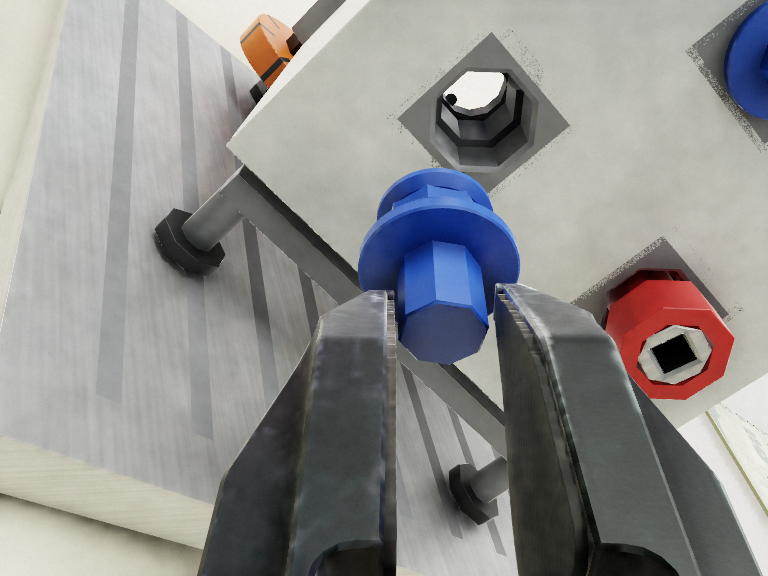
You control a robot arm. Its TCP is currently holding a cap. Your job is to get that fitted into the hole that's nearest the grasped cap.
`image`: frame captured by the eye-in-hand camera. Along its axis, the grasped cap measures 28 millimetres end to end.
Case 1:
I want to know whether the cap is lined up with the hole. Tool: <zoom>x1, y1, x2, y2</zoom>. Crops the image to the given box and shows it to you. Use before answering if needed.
<zoom>270, 0, 650, 380</zoom>
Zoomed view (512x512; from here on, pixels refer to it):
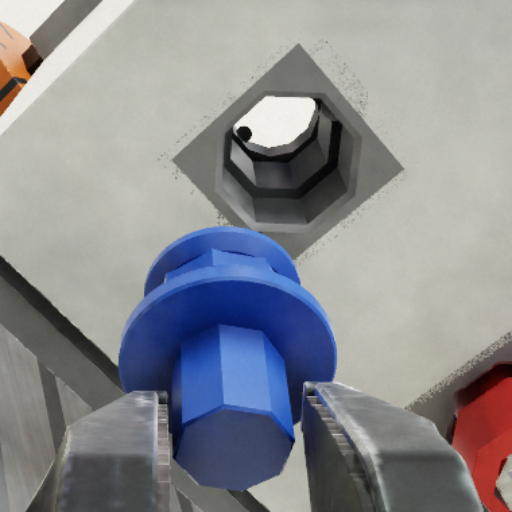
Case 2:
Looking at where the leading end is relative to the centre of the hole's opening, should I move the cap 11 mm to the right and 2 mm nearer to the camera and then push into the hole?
Not yet. Tilt the cap's rear end 13 deg nearer to the camera, pivoting on its leading end. Then make that move, and slide it straight in.
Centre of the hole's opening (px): (288, 163)
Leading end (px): (221, 283)
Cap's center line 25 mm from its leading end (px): (231, 430)
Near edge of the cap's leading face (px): (208, 221)
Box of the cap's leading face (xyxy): [147, 220, 294, 341]
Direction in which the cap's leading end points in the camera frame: [0.01, -0.65, 0.76]
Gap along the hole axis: 36 mm
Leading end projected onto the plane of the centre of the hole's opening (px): (216, 192)
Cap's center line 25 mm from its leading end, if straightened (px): (226, 381)
